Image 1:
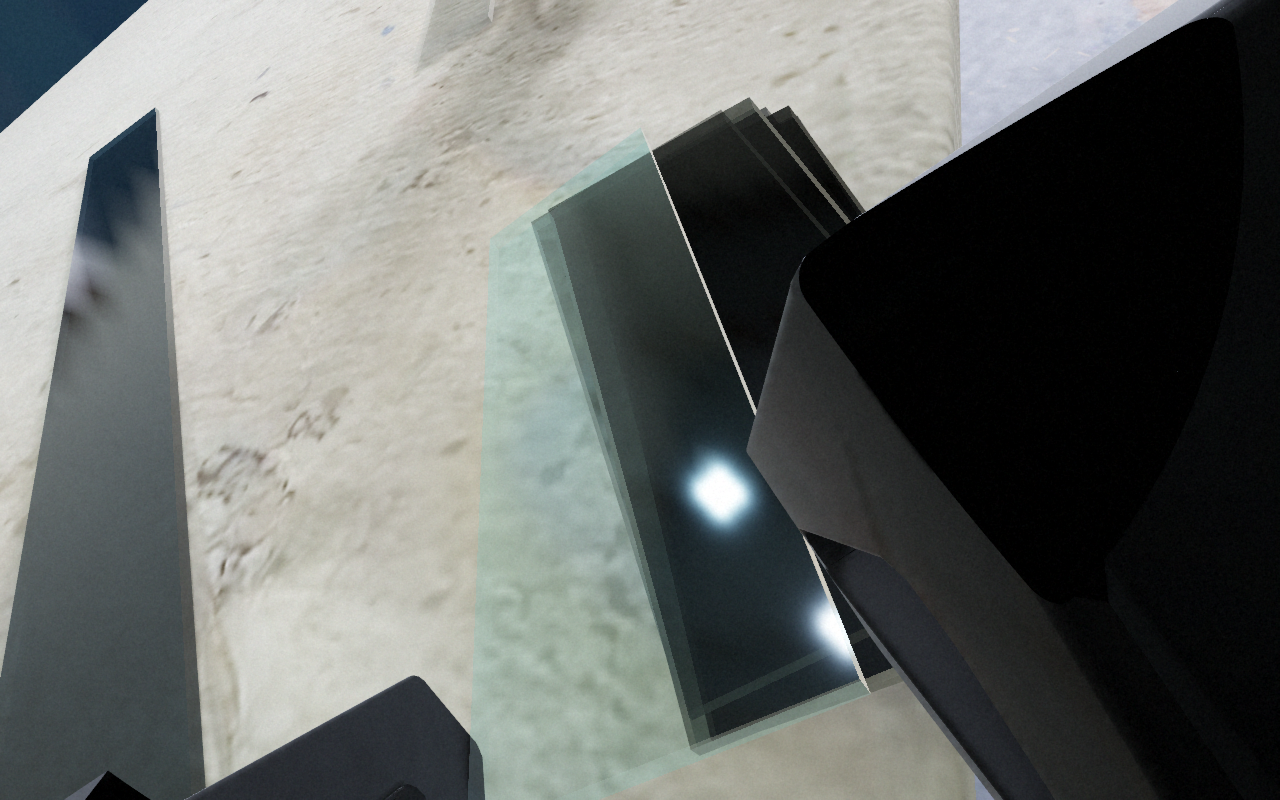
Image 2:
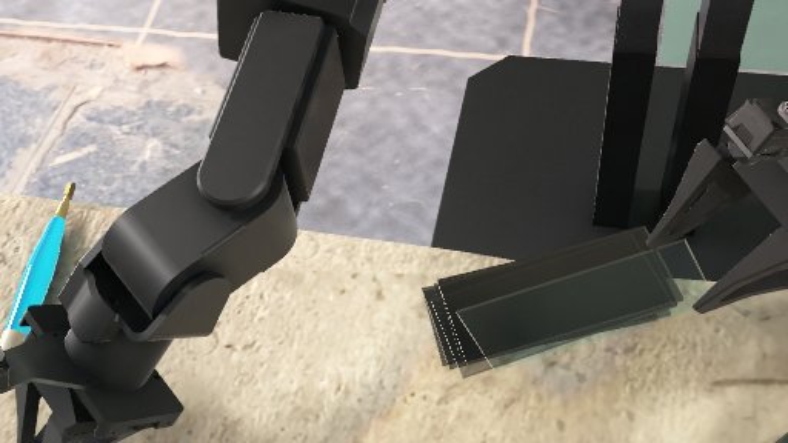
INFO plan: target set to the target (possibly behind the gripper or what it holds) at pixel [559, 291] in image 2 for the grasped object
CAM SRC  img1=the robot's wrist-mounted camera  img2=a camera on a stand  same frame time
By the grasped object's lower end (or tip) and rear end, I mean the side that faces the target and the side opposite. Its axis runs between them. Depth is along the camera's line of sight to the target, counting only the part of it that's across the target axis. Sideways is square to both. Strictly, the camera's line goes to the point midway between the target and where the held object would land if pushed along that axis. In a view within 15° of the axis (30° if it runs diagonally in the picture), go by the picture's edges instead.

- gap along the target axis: 14 mm
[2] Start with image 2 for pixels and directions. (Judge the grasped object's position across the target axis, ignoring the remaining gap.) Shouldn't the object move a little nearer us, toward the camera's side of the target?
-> No
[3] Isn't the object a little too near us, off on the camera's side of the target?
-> Yes
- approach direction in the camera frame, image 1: [0.42, 0.58, 0.70]
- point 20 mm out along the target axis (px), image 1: (693, 251)
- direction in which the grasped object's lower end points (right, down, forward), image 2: [0.19, 0.52, 0.83]
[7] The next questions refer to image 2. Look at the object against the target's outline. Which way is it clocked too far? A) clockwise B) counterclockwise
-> A
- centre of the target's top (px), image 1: (729, 320)
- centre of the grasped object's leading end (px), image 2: (582, 308)
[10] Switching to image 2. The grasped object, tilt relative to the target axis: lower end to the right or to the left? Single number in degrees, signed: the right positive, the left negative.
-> 5
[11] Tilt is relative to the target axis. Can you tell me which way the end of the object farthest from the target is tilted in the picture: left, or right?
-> Left
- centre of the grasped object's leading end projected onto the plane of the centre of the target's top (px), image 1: (628, 395)
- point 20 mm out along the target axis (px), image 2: (560, 275)
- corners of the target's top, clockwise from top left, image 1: (546, 210), (749, 95), (1138, 569), (689, 755)
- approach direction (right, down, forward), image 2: [0.10, 0.59, 0.80]
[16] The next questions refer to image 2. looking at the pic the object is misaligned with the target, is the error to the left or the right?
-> to the right
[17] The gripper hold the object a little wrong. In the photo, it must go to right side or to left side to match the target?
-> Left side
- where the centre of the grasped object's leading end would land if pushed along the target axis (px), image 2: (581, 318)
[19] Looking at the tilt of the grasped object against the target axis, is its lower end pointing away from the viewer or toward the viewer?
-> away
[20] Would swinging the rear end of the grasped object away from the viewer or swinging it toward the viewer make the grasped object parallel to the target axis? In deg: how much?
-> away, 5 deg
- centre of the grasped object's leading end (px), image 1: (598, 354)
